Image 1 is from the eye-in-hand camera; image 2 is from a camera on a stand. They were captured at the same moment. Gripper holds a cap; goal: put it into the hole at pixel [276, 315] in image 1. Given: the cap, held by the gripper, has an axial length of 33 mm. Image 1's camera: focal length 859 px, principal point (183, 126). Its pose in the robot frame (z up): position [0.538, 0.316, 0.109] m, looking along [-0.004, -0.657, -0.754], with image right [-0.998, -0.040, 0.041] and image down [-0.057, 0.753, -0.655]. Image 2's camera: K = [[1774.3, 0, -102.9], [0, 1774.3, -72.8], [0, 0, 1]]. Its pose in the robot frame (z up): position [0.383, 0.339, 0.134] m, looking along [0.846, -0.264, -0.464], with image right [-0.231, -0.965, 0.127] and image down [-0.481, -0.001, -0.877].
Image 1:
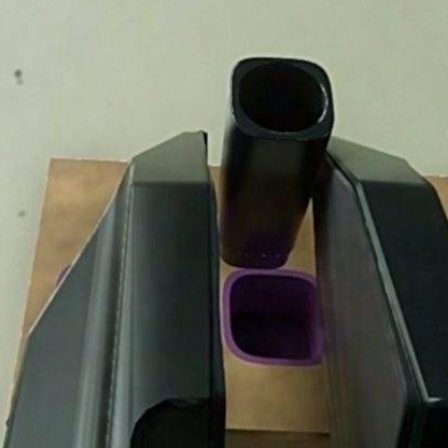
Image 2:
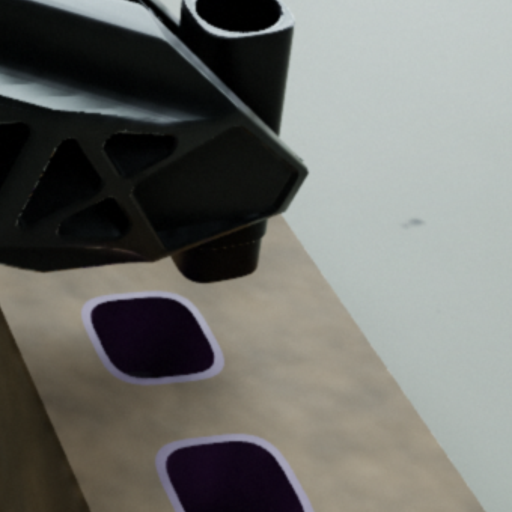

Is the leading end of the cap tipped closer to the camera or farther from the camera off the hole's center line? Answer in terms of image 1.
Farther

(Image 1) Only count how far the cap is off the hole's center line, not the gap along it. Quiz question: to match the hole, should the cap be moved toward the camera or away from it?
Toward it

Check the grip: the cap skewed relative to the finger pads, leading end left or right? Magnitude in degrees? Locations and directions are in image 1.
0.4° left

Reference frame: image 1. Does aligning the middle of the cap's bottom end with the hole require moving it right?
Yes

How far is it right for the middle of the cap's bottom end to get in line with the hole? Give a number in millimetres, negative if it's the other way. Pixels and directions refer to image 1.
5.4

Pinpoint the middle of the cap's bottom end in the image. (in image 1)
(252, 238)

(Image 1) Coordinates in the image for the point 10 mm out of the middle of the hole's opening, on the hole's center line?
(286, 277)

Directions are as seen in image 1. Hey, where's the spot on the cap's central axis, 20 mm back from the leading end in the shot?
(268, 161)

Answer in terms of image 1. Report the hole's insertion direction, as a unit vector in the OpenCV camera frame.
[-0.04, 0.66, 0.75]

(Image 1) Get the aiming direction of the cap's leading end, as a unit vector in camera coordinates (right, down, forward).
[-0.03, 0.56, 0.83]

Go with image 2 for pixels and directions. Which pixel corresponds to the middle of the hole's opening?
(151, 336)

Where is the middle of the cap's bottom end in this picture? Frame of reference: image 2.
(210, 256)

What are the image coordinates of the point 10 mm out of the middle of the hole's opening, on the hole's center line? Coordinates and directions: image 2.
(169, 266)

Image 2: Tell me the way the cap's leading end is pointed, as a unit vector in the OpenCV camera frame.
[0.00, 0.87, 0.49]

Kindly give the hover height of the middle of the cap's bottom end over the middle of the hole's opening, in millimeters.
7.7

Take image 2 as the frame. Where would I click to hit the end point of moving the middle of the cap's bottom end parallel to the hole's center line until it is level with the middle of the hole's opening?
(196, 309)

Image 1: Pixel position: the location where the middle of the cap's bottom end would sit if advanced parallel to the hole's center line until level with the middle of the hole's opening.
(246, 268)
